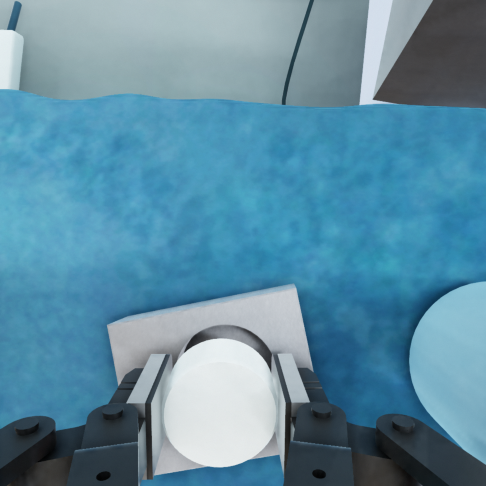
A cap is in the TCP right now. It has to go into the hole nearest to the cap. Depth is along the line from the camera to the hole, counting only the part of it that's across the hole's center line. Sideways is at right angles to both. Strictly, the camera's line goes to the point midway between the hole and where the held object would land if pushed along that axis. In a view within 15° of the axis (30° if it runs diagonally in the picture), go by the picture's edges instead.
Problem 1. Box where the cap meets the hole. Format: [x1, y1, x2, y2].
[140, 306, 320, 486]
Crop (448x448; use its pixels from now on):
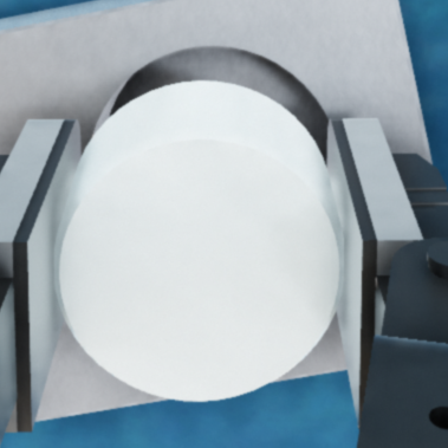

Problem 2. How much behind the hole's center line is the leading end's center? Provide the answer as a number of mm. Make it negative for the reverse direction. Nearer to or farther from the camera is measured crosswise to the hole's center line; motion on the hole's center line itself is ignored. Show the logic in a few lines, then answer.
Leading end at [201, 206], hole at [213, 175]
Gap along the axis ≈ 12.7 mm
Pushed straight in, it lands at [213, 179]
Its miss has a component of 3.4 px away from the viewer
Scale that way ≈ 6.65 px/mm
Offset = 3.4 / 6.65 = 0.5 mm
Final answer: 0.5

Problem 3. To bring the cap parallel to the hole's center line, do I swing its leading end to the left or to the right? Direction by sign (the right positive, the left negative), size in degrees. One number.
10

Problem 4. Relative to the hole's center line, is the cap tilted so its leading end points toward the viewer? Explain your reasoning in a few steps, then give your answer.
Leading end at [201, 206]
10 mm back along its center line: [201, 243]
If it were straight, that would be at [191, 230]
The difference has a component of 7.6 px away from the viewer
At about 7.75 px/mm, that's 7.6 / 7.75 = 1.0 mm
Its tail end leans asin(1.0 / 10) = 6° that way, so its leading end points toward the viewer
Final answer: Yes
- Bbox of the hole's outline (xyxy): [88, 46, 341, 305]
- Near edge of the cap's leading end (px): [254, 90]
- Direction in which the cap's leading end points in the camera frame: [-0.04, -0.13, 0.99]
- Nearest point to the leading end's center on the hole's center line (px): [202, 202]
